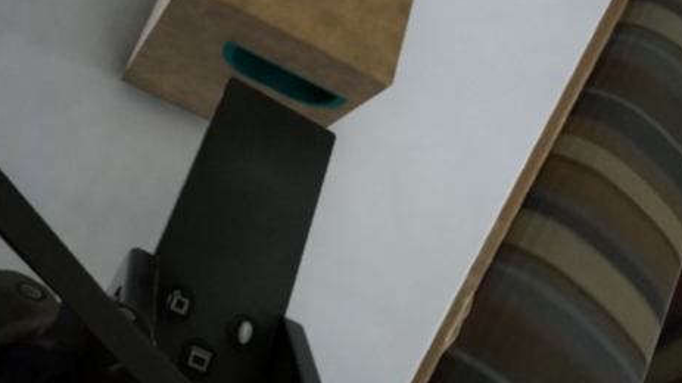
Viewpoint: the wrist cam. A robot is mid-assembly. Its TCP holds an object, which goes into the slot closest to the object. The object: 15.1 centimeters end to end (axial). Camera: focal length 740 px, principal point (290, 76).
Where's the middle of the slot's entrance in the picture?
(279, 80)

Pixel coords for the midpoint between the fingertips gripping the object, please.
(200, 317)

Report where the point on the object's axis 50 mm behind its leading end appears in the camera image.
(224, 257)

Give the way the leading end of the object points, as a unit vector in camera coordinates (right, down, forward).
[0.27, -0.73, 0.63]

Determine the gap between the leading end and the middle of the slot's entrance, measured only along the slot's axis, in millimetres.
18 mm

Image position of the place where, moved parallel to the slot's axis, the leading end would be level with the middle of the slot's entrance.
(291, 66)

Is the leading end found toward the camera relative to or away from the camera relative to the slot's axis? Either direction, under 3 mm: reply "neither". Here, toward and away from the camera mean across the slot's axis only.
toward

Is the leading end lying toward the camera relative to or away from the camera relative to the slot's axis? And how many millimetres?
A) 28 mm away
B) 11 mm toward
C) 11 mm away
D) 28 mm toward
B

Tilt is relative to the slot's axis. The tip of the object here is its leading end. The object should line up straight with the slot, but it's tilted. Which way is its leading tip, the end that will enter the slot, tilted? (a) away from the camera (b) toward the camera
a

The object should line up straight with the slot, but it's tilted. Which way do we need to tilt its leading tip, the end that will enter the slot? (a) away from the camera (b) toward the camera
b
